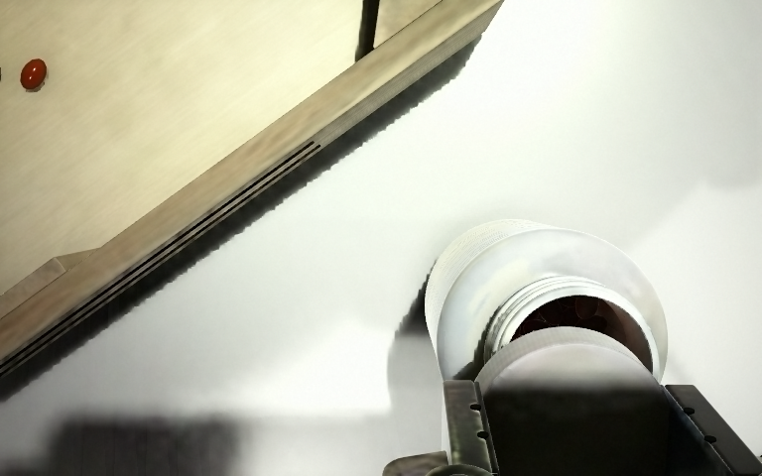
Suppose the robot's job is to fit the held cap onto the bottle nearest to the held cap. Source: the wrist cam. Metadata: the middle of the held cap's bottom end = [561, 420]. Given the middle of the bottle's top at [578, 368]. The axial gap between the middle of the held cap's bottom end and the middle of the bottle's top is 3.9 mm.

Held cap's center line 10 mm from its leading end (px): [572, 439]

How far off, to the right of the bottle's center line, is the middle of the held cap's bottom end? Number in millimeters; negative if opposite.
-4.2

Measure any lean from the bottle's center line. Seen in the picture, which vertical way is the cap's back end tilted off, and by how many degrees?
Down, 5°

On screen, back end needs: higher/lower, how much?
Higher, 5°
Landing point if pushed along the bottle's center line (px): [557, 414]

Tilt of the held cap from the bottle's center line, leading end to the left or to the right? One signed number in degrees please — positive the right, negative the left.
1
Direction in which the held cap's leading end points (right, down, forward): [0.01, -0.16, 0.99]

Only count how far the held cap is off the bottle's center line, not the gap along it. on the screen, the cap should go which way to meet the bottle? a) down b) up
b

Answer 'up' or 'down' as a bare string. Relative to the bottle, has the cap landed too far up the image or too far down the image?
down
